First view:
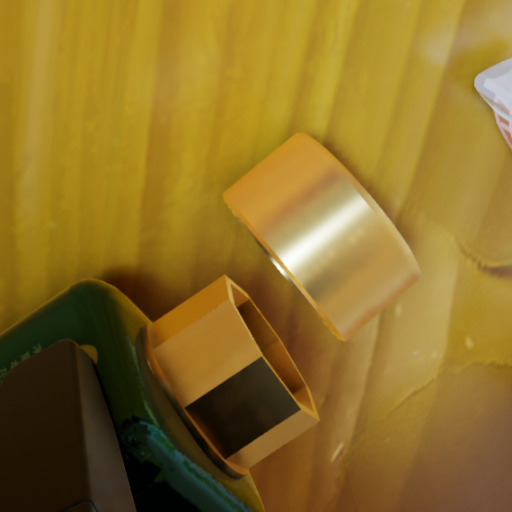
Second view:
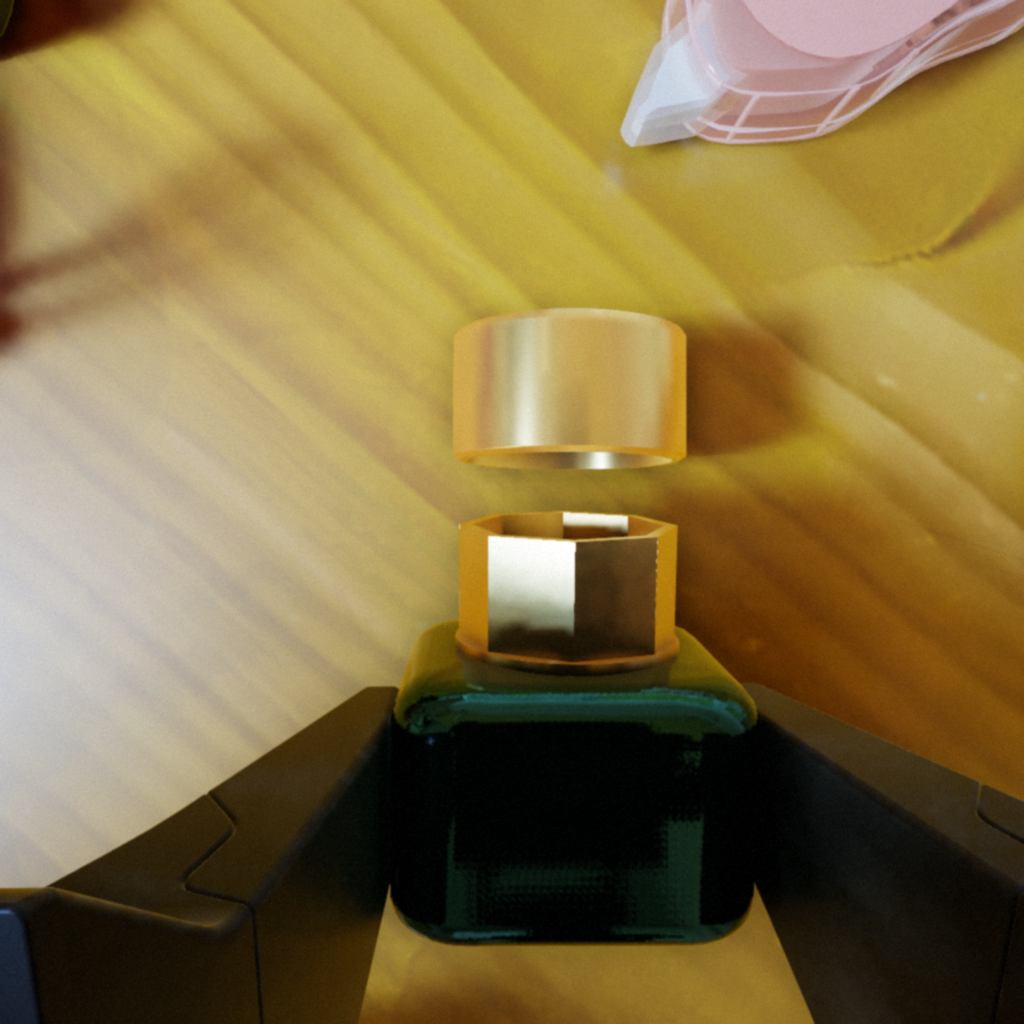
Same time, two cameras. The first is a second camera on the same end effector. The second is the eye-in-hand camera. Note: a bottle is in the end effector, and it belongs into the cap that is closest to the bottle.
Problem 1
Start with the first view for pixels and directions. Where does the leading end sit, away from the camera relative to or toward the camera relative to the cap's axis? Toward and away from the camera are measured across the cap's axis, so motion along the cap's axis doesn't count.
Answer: Toward
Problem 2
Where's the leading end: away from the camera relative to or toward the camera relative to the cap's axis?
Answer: Toward
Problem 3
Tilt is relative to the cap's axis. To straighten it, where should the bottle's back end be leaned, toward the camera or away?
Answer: It should be leaned toward the camera.
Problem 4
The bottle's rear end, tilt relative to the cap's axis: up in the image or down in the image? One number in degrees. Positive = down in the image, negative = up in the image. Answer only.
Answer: -5.4
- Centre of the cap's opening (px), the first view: (280, 269)
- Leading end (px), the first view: (273, 345)
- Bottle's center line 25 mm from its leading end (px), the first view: (135, 440)
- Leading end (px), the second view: (568, 521)
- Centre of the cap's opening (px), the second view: (568, 461)
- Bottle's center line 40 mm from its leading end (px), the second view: (561, 847)
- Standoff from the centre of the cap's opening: 8.1 mm
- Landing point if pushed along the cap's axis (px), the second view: (568, 452)
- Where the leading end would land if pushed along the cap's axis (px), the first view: (315, 310)
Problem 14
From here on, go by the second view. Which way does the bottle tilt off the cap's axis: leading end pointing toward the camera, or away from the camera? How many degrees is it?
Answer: Toward, 7.1 degrees
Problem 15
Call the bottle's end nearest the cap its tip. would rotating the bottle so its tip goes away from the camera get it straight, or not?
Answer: yes
